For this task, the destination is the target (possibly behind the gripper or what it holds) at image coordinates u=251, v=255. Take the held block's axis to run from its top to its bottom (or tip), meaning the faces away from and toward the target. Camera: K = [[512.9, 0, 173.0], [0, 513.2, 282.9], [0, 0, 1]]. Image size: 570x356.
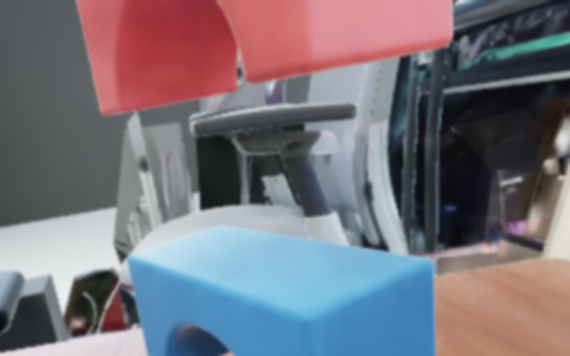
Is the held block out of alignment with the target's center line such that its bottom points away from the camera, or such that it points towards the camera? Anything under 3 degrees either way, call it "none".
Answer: none
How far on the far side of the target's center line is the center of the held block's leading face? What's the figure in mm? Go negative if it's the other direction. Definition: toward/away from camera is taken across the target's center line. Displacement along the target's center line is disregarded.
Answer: -1.1
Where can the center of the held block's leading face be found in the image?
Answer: (241, 88)
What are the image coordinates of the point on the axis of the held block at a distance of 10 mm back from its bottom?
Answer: (233, 27)
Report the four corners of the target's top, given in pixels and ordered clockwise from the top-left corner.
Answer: (123, 254), (222, 223), (439, 256), (306, 316)
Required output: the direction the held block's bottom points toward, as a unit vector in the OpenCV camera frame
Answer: [0.18, 0.93, 0.32]
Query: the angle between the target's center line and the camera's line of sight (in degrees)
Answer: 74 degrees
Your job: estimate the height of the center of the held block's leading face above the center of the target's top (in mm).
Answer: 31.0 mm
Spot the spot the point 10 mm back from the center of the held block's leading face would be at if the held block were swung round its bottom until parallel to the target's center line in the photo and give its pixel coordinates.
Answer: (233, 27)
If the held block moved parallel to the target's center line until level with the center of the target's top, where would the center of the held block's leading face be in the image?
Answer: (263, 255)
